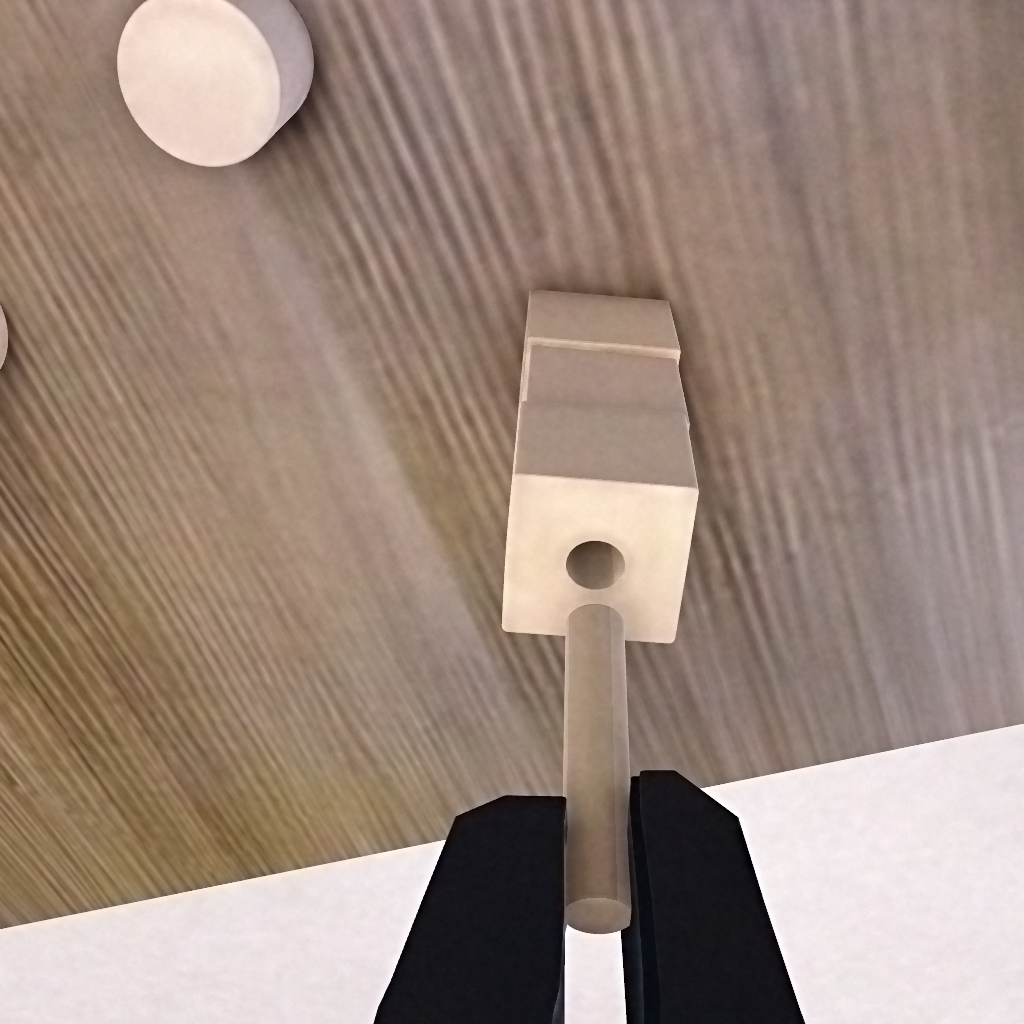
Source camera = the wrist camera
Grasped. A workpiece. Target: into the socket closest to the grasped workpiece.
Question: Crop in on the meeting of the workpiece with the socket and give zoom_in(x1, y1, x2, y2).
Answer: zoom_in(390, 490, 740, 840)
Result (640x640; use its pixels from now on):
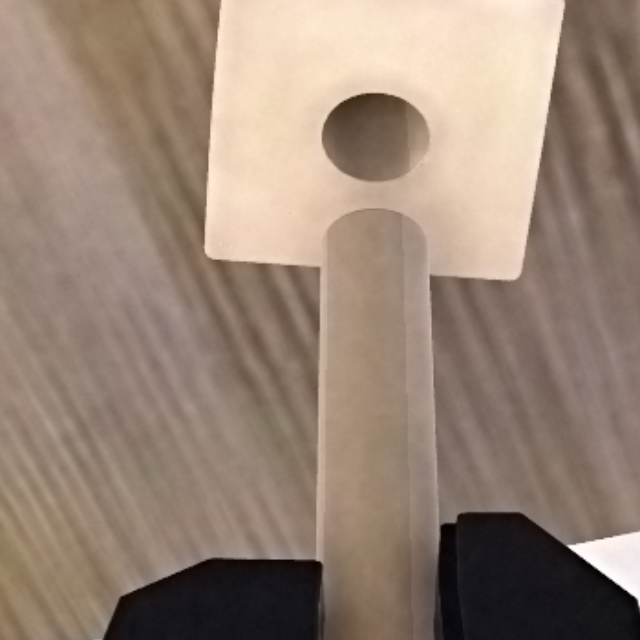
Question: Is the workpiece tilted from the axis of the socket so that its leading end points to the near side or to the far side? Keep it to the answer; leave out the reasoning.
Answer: Near side
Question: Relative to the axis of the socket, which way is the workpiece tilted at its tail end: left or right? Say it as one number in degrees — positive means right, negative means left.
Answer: -1
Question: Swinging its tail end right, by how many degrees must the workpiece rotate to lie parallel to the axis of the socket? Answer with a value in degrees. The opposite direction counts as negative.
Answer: 1
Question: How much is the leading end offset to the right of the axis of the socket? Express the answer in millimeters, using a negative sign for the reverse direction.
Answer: -0.4
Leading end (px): (374, 242)
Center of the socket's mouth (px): (375, 139)
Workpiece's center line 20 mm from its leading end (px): (376, 442)
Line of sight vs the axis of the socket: 34°
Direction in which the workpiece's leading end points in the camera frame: [0.05, -0.66, 0.75]
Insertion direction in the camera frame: [0.04, -0.52, 0.85]
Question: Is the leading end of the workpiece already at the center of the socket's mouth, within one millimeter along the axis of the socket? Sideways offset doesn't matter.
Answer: No
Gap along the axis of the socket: 15.2 mm
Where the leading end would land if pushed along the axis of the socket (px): (370, 136)
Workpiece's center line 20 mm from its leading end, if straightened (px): (380, 410)
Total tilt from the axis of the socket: 10°
